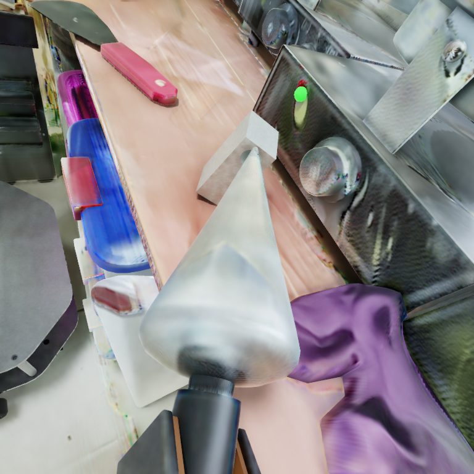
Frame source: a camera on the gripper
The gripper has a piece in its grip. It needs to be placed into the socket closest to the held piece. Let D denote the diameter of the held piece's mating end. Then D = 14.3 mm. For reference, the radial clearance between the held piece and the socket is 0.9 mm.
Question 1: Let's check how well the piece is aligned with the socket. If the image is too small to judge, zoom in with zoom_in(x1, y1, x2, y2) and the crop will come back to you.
zoom_in(200, 110, 310, 220)
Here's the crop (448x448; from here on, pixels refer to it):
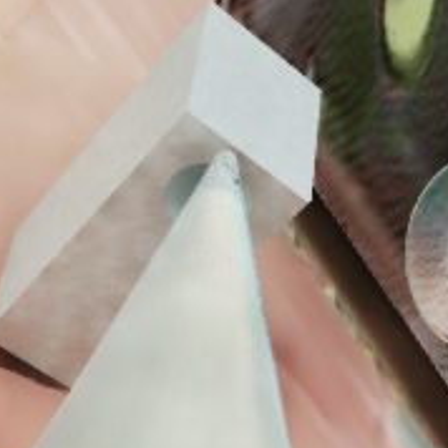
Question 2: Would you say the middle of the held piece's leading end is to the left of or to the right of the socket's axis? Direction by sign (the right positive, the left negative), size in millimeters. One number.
2.0
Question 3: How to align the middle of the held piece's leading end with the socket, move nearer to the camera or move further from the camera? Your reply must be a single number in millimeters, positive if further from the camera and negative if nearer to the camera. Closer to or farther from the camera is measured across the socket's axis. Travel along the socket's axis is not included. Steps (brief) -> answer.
Leading end at [226, 154], socket at [207, 201]
Gap along the axis ≈ 0.5 mm
Pushed straight in, it lands at [227, 152]
Its miss has a component of 51.4 px nearer to the camera
Scale that way ≈ 4.7 px/mm
Offset = 51.4 / 4.7 = 10.9 mm
=> 10.9
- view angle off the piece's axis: 35 deg
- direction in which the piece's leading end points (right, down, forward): [0.15, -0.78, 0.60]
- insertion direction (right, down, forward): [0.14, -0.78, 0.61]
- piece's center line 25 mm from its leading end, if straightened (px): [211, 243]
